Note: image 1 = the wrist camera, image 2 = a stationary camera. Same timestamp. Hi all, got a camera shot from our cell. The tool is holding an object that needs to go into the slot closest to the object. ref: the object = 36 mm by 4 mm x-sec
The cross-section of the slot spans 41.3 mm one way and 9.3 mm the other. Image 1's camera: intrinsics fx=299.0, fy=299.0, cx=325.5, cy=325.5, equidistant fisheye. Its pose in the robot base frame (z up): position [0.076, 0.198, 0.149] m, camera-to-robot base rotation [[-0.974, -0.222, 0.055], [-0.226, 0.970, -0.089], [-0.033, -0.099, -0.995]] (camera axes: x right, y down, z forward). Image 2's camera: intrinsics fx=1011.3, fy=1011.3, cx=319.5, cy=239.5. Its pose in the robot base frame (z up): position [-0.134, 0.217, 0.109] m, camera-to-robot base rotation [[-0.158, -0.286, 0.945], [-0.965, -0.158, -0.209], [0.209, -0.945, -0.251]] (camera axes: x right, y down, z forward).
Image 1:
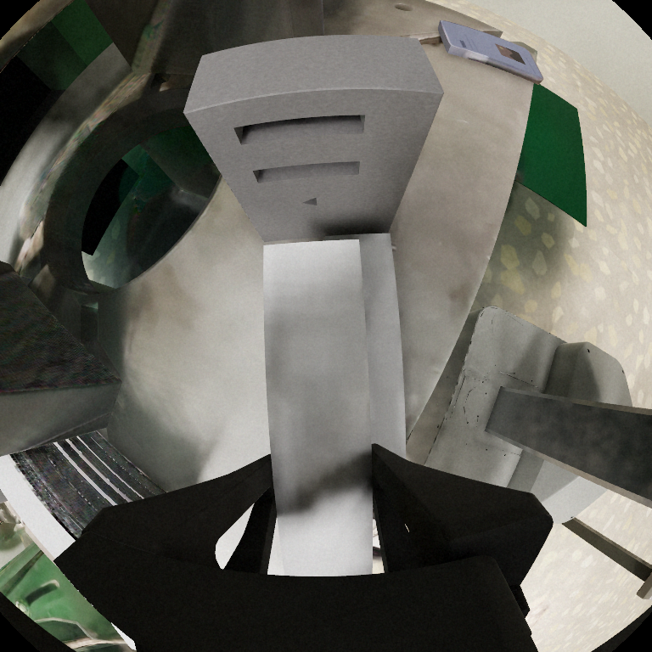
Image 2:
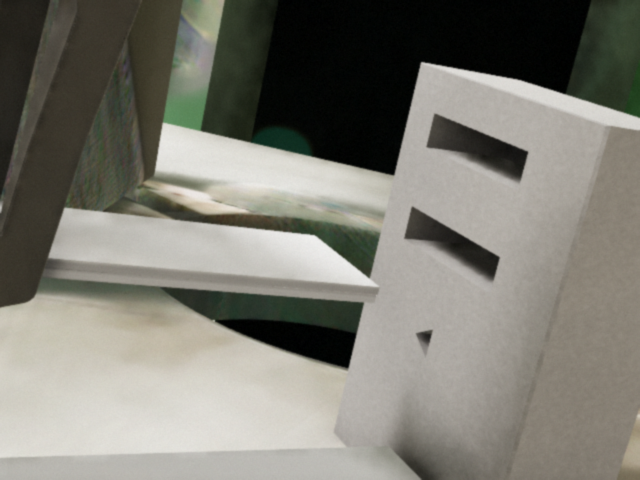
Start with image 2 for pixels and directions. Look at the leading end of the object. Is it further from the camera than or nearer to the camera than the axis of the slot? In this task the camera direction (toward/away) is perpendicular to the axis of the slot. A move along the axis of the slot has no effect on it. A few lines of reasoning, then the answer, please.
Image 2: leading end at (343, 267), slot at (448, 247)
Image 1: leading end at (311, 243), slot at (306, 171)
Let g be the gap along the axis, d the offset away from image 2's camera, and s the offset downward in image 2
s ≈ 6.9 mm
In image 2 it looks 24.8 mm out along the axis: 0.82 g + 0.58 d - 0.01 s = 24.8
In image 1 it looks 0.4 mm across the axis (right is positive): -0.93 d + 0.36 s = 0.4
Solving: g = 28.7 mm, d = 2.2 mm
So: Further

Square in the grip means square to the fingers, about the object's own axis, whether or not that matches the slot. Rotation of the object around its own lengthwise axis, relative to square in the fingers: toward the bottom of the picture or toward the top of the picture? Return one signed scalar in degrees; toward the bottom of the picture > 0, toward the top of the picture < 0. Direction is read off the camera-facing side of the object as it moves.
1

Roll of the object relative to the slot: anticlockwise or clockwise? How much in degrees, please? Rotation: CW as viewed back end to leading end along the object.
1° clockwise

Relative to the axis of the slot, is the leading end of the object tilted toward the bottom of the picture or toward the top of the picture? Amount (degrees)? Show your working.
Leading end at (343, 267)
50 mm back along its center line: (145, 248)
If it were straight, that would be at (144, 254)
The difference has a component of 5.9 px toward the top of the picture
At about 4.56 px/mm, that's 5.9 / 4.56 = 1.3 mm
Its back end leans asin(1.3 / 50) = 1° that way, so its leading end points toward the bottom of the picture
So: 1° down
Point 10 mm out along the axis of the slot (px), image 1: (307, 191)
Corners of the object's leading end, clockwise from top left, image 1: (263, 245), (359, 239), (358, 243), (265, 249)
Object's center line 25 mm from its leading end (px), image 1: (313, 308)
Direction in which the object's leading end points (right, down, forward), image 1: [-0.05, -0.99, 0.12]
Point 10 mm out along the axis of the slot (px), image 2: (415, 244)
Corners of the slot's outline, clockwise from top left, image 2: (411, 206), (500, 257), (490, 294), (403, 238)
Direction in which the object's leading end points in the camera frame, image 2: [0.88, 0.10, 0.47]
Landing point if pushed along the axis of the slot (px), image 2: (441, 273)
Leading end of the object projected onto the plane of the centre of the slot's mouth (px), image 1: (308, 180)

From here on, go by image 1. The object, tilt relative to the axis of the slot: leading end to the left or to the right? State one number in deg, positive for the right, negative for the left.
1
